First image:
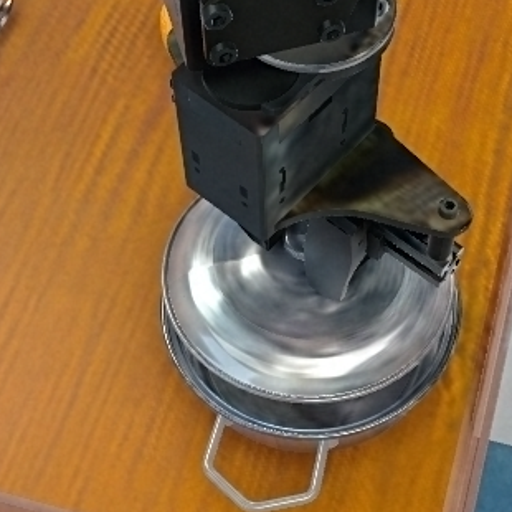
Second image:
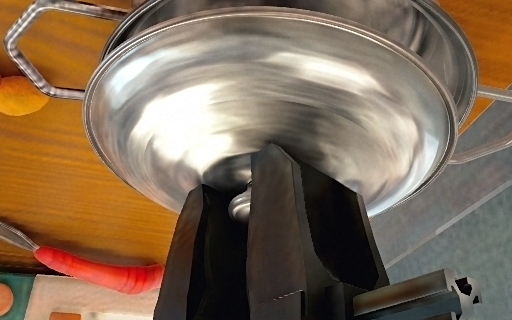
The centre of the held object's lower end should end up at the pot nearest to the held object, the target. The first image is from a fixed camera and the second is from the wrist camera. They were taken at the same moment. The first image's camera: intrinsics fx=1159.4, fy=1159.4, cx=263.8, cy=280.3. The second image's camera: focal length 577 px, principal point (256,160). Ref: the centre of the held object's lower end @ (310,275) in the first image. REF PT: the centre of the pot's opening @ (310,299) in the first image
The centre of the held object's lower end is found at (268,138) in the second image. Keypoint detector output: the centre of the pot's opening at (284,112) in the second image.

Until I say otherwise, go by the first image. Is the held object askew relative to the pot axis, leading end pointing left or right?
left
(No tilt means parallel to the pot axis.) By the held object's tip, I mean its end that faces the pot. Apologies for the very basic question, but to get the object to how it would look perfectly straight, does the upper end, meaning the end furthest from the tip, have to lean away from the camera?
No
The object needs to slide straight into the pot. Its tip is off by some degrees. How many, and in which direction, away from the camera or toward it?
2.2 degrees, toward the camera.
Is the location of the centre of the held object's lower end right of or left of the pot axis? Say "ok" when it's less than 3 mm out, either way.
ok
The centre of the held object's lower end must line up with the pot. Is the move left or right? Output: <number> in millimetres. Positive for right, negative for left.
-0.1
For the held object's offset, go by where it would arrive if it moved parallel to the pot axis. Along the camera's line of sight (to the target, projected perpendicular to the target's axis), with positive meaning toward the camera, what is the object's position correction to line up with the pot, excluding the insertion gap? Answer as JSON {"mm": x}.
{"mm": 4.1}
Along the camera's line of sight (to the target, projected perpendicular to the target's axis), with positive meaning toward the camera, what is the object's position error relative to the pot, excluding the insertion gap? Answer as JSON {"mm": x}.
{"mm": -4.1}
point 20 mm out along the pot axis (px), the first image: (310,268)
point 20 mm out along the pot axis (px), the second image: (284,176)
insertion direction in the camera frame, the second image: [0.03, -0.86, 0.52]
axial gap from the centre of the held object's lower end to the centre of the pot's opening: 8.6 mm
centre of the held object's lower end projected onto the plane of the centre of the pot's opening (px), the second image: (269,111)
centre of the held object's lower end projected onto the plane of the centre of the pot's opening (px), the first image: (310,289)
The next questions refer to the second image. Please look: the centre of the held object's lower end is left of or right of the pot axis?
left
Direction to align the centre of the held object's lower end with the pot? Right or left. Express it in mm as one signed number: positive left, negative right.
-4.1
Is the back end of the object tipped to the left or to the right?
left
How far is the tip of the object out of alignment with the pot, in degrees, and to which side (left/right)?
2.2 degrees, right
